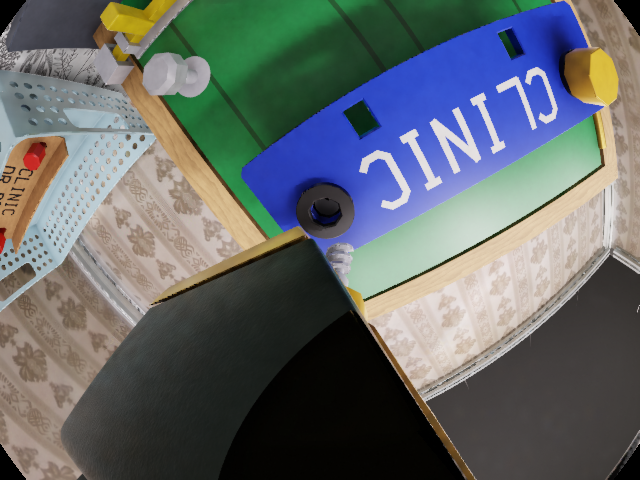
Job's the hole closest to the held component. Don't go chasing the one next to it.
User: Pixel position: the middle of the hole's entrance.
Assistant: (325, 213)
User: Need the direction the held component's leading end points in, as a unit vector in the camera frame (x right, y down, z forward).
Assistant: [0.21, -0.61, 0.77]
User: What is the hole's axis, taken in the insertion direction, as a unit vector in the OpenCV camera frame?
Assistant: [0.09, -0.48, 0.87]
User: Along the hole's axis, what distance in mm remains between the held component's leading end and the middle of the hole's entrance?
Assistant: 10 mm
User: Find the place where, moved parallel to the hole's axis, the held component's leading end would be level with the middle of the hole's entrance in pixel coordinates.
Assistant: (341, 236)
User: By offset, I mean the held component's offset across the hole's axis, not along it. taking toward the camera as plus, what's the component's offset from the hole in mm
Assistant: -10 mm
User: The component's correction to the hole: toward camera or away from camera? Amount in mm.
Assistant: Toward camera, 10 mm.
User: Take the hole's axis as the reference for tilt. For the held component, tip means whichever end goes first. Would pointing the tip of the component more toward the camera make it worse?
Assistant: Yes
